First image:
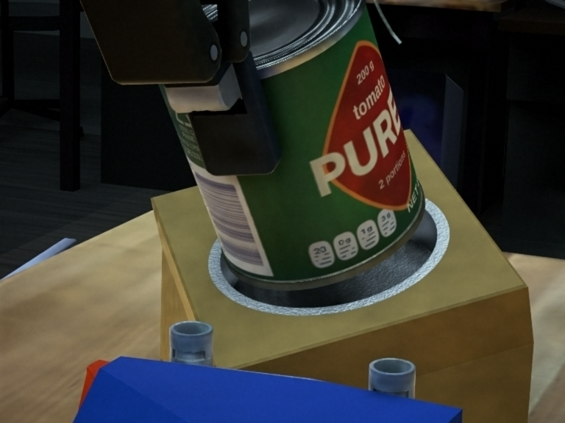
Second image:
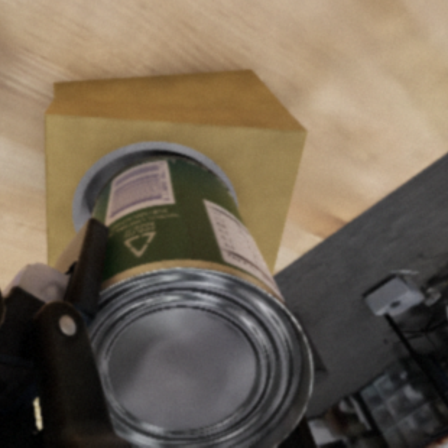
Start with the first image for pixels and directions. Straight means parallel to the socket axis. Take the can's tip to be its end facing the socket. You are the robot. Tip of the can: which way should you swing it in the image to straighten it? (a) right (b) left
b
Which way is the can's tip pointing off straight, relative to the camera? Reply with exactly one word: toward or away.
away
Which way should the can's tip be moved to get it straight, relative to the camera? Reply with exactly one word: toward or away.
toward
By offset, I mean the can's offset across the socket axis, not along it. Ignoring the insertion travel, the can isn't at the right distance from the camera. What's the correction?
Bring it closer to the camera.
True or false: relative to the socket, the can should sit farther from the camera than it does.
False
